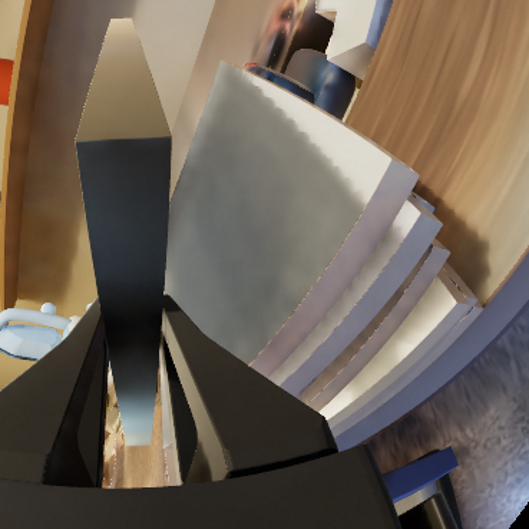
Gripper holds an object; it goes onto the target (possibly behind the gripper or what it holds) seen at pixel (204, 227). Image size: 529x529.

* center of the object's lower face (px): (142, 212)
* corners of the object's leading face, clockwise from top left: (131, 18), (172, 136), (150, 445), (137, 223)
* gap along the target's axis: 52.9 mm
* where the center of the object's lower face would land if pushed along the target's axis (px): (210, 228)
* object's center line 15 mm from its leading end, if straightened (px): (121, 207)
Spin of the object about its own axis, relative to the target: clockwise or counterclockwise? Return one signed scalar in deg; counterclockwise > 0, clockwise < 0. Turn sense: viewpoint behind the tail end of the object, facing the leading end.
-6.1
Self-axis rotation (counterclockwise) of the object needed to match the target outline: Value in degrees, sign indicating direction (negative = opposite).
6.1
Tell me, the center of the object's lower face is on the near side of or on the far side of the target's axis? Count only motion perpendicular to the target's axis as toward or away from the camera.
near side
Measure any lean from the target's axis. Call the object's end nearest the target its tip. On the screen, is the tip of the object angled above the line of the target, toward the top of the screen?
Yes
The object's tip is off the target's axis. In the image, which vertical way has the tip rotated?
Up
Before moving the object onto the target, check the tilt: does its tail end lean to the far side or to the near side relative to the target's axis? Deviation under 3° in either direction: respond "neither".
far side
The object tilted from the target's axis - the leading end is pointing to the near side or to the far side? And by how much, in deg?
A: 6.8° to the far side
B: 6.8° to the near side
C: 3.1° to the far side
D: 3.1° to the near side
B
